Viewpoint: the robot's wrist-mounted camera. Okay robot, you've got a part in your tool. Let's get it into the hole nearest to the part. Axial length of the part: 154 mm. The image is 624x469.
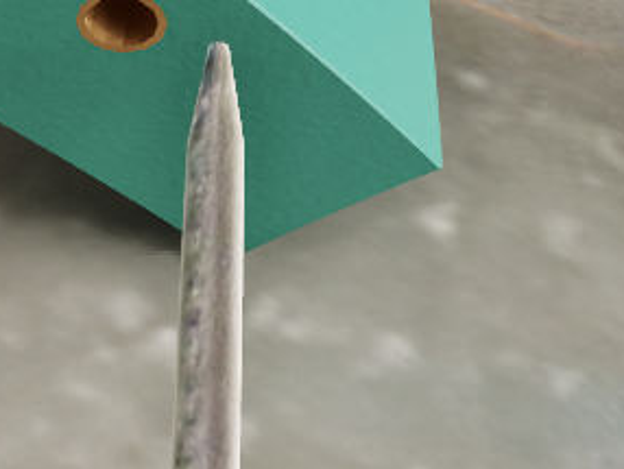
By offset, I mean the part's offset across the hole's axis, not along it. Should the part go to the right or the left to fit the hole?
It should go to the left.

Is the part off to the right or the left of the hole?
It's off to the right.

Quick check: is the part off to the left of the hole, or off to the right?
It's off to the right.

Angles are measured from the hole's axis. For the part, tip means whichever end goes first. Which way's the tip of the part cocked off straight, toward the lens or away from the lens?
Away

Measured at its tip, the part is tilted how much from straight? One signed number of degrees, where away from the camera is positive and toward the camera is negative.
+2°

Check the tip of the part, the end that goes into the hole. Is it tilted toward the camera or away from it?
Away from it

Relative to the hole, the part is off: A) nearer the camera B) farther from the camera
A

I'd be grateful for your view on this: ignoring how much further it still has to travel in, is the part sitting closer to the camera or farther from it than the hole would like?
closer
